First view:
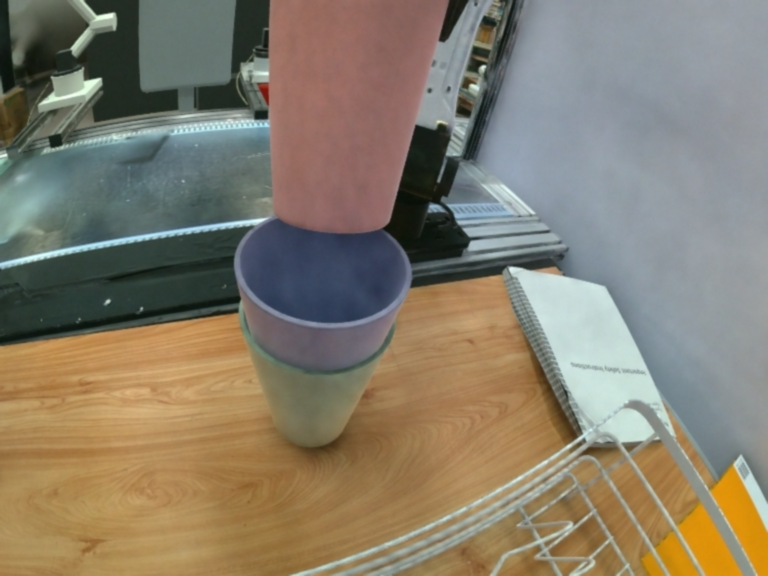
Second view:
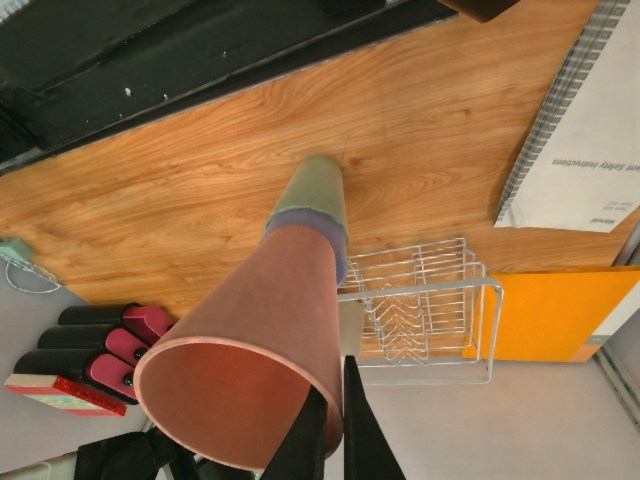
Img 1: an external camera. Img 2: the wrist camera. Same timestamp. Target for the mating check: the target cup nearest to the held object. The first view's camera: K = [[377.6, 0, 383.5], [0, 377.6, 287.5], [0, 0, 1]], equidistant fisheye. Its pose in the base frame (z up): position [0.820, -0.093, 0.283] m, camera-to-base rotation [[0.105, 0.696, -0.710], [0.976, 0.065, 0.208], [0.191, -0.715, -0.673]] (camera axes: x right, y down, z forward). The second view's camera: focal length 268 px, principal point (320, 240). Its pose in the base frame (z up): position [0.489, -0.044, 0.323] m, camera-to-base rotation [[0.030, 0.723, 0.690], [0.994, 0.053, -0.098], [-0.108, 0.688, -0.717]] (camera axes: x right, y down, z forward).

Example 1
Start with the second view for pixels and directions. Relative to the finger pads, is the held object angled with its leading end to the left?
no
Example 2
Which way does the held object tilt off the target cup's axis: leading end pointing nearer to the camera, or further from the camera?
further
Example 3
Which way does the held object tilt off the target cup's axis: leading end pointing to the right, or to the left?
right
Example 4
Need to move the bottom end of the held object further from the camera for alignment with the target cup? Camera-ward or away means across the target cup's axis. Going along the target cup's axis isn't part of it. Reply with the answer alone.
yes
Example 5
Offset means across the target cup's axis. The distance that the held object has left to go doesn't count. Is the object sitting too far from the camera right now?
No
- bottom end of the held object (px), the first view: (331, 215)
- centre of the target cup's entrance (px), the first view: (324, 258)
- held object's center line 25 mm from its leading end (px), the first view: (336, 169)
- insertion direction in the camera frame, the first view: [-0.19, 0.72, 0.67]
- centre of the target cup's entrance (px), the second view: (299, 268)
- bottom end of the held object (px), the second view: (298, 257)
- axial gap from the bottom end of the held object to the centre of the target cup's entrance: 8.7 mm
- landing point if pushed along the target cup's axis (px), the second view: (300, 249)
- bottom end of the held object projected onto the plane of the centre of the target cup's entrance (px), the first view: (329, 229)
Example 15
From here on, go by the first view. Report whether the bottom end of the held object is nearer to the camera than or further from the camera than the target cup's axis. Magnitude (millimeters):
25.1 mm further
